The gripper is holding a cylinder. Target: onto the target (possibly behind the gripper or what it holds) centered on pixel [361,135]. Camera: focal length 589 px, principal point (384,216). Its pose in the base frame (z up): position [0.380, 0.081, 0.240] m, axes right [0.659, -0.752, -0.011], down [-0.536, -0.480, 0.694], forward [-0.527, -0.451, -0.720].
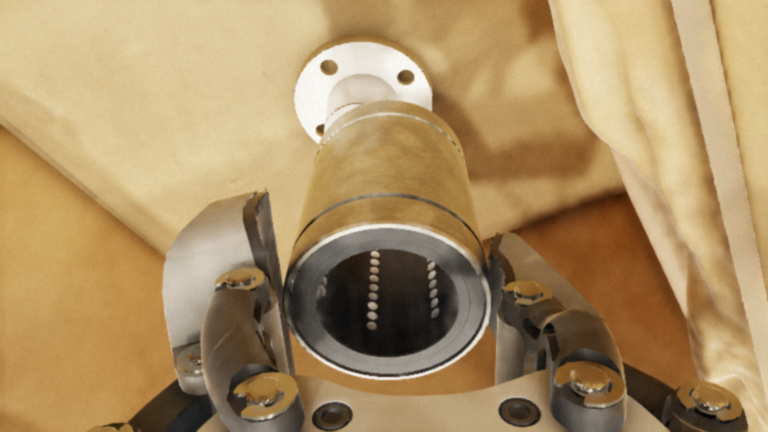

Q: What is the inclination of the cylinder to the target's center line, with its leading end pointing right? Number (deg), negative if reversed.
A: 1
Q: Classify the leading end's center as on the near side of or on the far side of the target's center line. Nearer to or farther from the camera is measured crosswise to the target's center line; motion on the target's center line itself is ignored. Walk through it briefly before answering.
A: Leading end at (389,169), target at (361,135)
Gap along the axis ≈ 22.5 mm
Pushed straight on, it lands at (389,131)
Its miss has a component of 5.6 px to the near side
Scale that way ≈ 2.2 px/mm
Offset = 5.6 / 2.2 = 2.5 mm
=> near side
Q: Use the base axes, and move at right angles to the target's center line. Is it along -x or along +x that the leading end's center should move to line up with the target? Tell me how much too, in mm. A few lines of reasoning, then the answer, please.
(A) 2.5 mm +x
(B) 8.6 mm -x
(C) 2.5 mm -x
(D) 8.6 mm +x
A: Move right ≈ -10.5 mm, along [0.63, -0.78, 0.00]
Move to the far side ≈ 2.5 mm, along [-0.78, -0.63, 0.00]
x: -10.5 × 0.63 + 2.5 × -0.78 = -8.6 mm
=> B
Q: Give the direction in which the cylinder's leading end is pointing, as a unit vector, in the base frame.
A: [-0.14, -0.13, -0.98]
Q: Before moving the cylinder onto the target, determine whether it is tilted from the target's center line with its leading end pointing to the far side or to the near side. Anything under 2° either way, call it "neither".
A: far side
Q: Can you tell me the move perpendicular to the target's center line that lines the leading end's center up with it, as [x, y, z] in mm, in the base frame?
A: [-8.6, 6.6, 0.0]
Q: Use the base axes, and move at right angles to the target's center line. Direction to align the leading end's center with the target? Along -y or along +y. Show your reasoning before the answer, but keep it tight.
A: Move right ≈ -10.5 mm, along [0.63, -0.78, 0.00]
Move to the far side ≈ 2.5 mm, along [-0.78, -0.63, 0.00]
y: -10.5 × -0.78 + 2.5 × -0.63 = 6.6 mm
=> +y
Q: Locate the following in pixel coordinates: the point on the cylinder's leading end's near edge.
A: (393,99)
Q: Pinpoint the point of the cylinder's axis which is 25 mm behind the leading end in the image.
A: (388,209)
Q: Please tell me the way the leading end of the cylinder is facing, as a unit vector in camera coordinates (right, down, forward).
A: [0.02, -0.55, 0.84]
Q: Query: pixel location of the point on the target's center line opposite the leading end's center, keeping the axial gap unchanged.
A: (358,174)
